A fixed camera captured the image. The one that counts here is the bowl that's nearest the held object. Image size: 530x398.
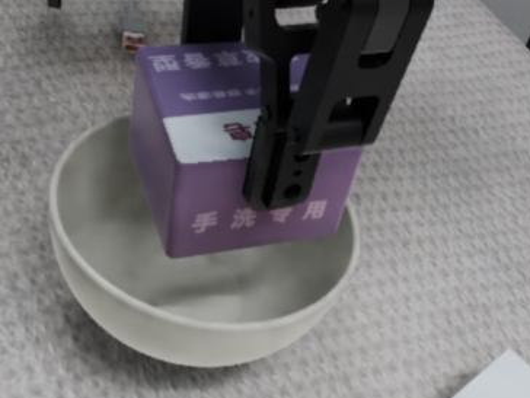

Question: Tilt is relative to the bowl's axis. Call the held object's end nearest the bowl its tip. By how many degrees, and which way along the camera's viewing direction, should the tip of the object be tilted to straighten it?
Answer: 2° toward the camera

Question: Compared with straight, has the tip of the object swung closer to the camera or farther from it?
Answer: farther

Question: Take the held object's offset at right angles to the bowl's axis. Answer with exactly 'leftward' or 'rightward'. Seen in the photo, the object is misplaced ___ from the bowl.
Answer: rightward

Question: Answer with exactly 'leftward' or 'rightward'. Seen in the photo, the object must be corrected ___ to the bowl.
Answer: leftward

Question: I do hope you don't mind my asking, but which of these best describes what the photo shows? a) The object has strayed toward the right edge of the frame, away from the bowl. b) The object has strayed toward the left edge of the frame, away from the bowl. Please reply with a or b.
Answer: a

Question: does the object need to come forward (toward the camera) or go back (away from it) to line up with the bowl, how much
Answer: forward, 8 mm

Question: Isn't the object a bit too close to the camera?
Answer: No
